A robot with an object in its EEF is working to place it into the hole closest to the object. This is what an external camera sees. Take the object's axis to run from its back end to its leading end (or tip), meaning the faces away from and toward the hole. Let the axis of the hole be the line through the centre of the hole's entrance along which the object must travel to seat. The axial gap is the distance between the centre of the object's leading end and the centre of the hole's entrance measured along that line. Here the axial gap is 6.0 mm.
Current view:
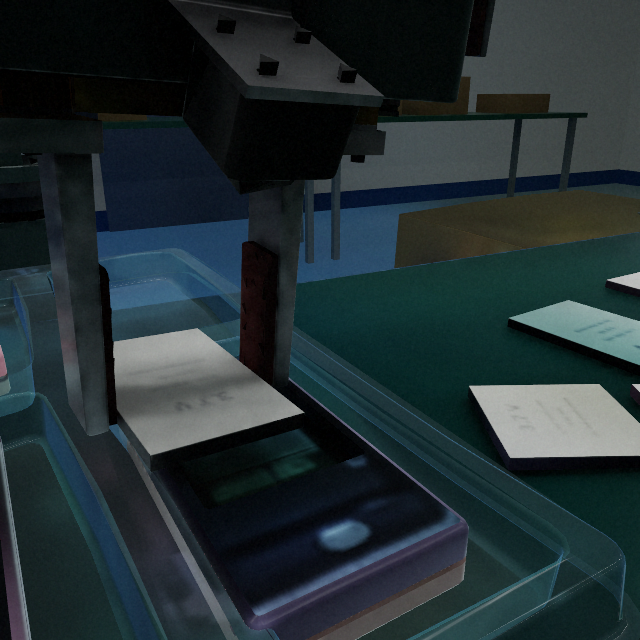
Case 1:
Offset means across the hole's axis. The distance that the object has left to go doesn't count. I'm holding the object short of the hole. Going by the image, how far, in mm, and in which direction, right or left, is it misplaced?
15 mm, left
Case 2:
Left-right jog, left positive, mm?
-15 mm
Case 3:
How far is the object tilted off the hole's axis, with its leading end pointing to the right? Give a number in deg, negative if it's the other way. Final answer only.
-4
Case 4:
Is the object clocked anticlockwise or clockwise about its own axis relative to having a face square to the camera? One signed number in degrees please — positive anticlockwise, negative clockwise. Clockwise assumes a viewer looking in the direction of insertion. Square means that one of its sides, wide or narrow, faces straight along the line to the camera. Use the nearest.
23
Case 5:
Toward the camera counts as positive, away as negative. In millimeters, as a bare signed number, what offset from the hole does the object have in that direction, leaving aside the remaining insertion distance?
-7
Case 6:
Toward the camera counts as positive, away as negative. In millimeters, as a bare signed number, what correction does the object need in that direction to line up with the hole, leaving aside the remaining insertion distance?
7
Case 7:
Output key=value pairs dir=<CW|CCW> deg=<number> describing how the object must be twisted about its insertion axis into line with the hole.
dir=CW deg=4
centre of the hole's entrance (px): (235, 417)
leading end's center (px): (179, 392)
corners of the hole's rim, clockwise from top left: (126, 387), (253, 357), (368, 453), (205, 512)
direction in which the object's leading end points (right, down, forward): [-0.07, 0.94, 0.34]
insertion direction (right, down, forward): [0.00, 0.94, 0.35]
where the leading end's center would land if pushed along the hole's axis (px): (181, 410)
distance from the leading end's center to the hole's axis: 17 mm
